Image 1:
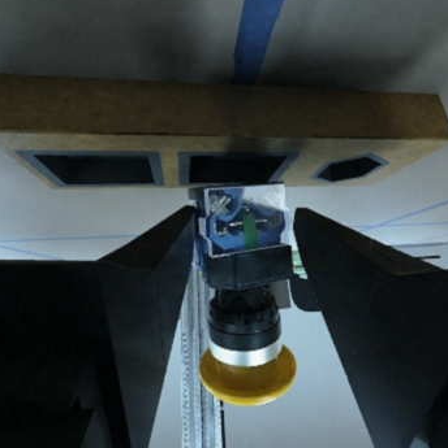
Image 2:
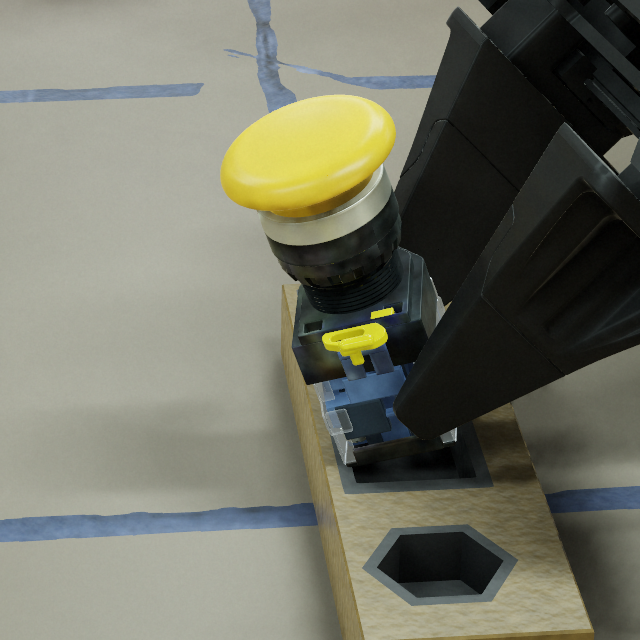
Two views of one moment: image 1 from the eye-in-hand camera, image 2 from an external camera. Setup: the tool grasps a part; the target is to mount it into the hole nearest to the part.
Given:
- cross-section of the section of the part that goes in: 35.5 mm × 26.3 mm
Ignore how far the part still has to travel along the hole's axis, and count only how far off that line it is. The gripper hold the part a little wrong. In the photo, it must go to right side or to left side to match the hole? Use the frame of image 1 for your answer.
Right side

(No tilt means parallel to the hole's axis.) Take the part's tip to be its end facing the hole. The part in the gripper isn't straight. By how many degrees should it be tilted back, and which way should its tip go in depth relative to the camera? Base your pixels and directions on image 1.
19°, tip away from the camera

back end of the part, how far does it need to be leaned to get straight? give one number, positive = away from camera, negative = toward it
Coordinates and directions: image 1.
-19°

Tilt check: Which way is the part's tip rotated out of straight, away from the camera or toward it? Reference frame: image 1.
The tip is rotated 19° toward the camera.
